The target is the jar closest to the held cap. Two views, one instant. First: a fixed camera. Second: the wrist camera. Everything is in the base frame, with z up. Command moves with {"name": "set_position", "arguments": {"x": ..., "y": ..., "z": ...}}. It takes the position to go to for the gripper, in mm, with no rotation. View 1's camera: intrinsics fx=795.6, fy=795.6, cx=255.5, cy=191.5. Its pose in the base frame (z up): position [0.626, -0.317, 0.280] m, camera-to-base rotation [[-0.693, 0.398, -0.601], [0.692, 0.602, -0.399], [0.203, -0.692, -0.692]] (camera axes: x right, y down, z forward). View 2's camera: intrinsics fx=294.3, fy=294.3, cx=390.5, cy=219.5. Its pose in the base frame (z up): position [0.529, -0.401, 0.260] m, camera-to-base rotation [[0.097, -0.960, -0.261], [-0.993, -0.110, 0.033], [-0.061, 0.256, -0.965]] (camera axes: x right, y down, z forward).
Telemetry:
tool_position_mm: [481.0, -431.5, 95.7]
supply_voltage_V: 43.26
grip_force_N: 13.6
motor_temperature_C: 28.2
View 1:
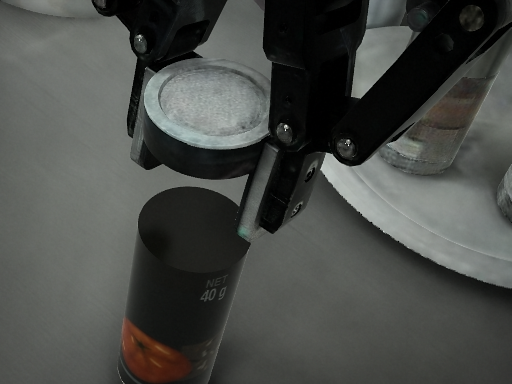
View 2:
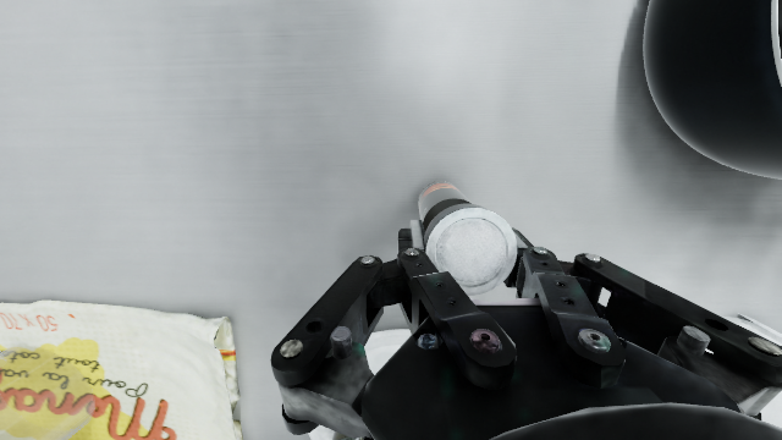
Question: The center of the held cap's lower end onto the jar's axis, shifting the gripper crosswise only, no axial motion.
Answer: {"name": "set_position", "arguments": {"x": 474.6, "y": -434.1, "z": 95.7}}
